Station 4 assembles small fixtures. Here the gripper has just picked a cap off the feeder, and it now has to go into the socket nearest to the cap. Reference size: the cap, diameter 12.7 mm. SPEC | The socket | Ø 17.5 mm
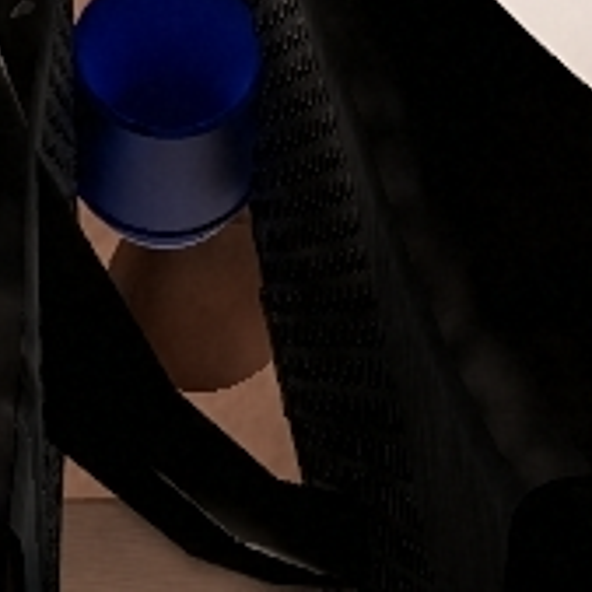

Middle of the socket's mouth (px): (202, 289)
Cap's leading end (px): (164, 178)
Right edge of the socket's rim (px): (301, 283)
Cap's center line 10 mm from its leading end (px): (167, 102)
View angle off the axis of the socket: 18°
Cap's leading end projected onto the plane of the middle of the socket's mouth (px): (274, 353)
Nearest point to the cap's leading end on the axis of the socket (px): (73, 98)
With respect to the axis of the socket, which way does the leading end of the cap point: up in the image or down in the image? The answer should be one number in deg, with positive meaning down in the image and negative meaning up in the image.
9
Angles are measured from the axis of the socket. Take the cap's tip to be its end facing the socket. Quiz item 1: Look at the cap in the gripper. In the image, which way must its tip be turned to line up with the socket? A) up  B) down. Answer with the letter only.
A
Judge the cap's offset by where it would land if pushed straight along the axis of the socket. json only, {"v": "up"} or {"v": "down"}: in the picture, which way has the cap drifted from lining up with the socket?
{"v": "down"}
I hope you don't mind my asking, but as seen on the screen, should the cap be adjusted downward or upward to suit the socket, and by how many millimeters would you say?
Upward, 5.8 mm
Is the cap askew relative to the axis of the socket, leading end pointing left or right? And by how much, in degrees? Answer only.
Left, 12°
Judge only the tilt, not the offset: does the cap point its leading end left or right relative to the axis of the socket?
Left
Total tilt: 15°
